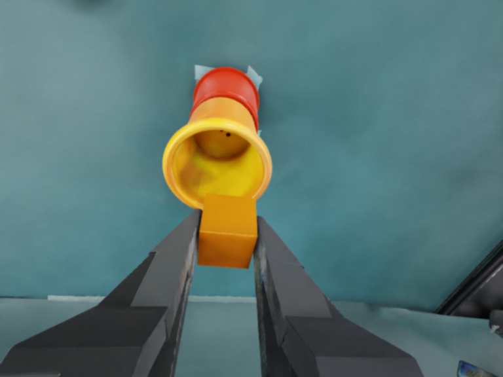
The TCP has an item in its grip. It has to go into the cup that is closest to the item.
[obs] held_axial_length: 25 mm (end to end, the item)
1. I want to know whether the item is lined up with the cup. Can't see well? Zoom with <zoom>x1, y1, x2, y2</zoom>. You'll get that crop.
<zoom>120, 60, 350, 290</zoom>
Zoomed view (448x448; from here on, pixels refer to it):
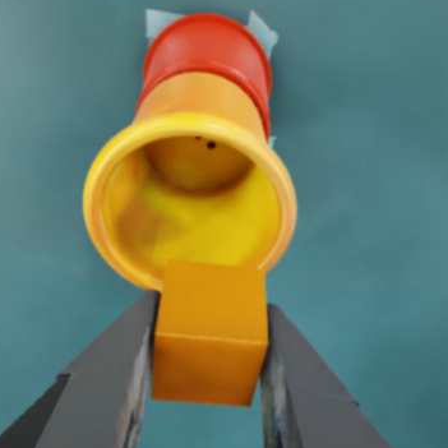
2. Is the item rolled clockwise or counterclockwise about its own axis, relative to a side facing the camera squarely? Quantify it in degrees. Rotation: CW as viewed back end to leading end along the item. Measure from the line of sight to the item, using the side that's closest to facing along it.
clockwise, 4°
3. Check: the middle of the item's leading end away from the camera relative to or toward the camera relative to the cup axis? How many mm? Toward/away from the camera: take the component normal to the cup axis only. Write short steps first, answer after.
Leading end at (211, 297), cup at (190, 221)
Gap along the axis ≈ 17.1 mm
Pushed straight in, it lands at (212, 259)
Its miss has a component of 35.7 px away from the camera
Scale that way ≈ 2.89 px/mm
Offset = 35.7 / 2.89 = 12.4 mm
So: away, 12.4 mm
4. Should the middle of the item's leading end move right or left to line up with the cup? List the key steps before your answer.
Leading end at (211, 297), cup at (190, 221)
Gap along the axis ≈ 17.1 mm
Pushed straight in, it lands at (212, 259)
Its miss has a component of 24.5 px right
Scale that way ≈ 3.51 px/mm
Offset = 24.5 / 3.51 = 7.0 mm
So: left
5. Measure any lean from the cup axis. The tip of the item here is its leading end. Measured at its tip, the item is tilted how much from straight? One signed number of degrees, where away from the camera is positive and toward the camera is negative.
-5°
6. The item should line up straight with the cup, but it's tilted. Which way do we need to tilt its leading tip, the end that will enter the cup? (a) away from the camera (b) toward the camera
a
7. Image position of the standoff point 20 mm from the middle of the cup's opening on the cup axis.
(186, 264)
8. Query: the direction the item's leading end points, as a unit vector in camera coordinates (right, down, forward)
[-0.02, -0.64, 0.77]
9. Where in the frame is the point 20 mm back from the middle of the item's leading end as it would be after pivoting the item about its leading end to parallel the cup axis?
(209, 352)
